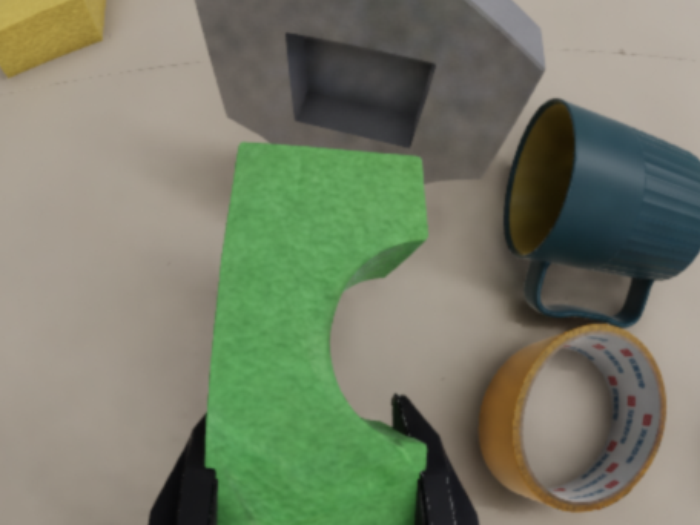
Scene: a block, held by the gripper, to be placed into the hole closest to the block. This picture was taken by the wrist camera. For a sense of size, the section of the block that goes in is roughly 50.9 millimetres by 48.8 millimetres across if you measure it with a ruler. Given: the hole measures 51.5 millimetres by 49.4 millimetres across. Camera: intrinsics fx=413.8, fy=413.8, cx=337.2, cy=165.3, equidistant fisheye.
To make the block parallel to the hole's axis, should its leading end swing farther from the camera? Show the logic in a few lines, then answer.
If it were straight, the block would be seen about 63° from end-on
It's seen about 65° from end-on
Its rear end leans 65 - 63 = 2° farther from the camera, so its leading end points closer to the camera
Final answer: yes

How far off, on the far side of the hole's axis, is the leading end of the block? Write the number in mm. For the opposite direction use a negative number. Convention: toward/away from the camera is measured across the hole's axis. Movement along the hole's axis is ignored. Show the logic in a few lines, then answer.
Leading end at (324, 185), hole at (354, 95)
Gap along the axis ≈ 39.4 mm
Pushed straight in, it lands at (354, 96)
Its miss has a component of 0.5 px farther from the camera
Scale that way ≈ 1.74 px/mm
Offset = 0.5 / 1.74 = 0.3 mm
Final answer: 0.3

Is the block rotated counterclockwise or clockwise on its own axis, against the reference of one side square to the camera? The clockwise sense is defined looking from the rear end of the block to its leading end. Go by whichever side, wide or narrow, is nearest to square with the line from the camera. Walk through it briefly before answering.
Across its leading end, its midline runs from (247, 178) to (400, 191)
Square to the camera, that would run from (247, 180) to (401, 189)
So it's rolled about 3° clockwise
Final answer: clockwise

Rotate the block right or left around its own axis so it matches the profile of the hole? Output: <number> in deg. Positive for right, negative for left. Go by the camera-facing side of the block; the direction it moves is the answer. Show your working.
Across its leading end, its midline runs from (247, 178) to (400, 191)
Matched to the hole, that would run from (247, 181) to (402, 188)
So it's rolled about 5° right
Final answer: -5

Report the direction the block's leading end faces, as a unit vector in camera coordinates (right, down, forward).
[0.04, -0.88, 0.46]

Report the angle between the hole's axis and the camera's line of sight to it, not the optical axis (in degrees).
49 degrees

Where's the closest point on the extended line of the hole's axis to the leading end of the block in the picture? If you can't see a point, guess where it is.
(325, 185)

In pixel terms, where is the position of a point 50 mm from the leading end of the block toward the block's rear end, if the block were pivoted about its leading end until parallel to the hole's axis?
(274, 336)
